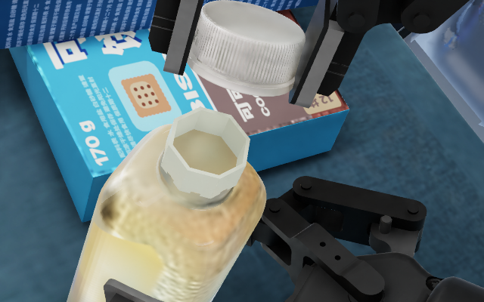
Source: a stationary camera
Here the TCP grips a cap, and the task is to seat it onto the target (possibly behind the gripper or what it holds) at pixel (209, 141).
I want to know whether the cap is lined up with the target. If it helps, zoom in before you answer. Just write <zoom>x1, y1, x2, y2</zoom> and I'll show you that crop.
<zoom>120, 0, 410, 290</zoom>
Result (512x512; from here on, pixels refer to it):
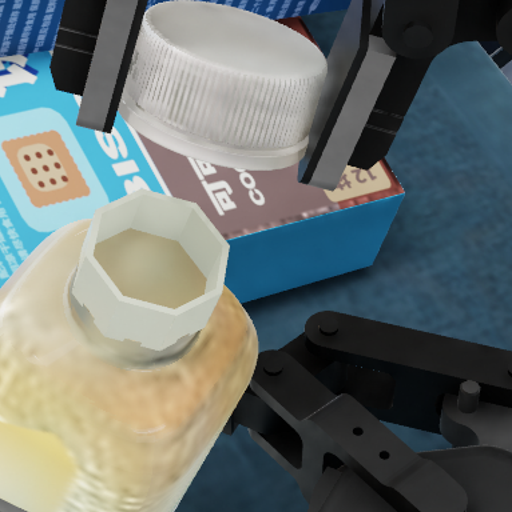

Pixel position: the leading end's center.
(211, 124)

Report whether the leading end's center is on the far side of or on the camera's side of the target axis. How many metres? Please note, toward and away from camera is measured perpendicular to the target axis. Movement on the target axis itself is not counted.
0.0002 m to the far side

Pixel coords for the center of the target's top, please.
(158, 250)

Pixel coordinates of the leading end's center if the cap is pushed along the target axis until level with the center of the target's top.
(157, 249)

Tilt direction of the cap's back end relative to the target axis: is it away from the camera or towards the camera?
away

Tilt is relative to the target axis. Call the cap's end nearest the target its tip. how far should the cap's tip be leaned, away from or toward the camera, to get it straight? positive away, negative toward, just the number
+28°

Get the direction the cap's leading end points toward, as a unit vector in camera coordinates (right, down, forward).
[-0.26, 0.86, 0.44]

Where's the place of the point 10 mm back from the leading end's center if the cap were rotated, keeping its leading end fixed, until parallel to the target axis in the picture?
(225, 92)
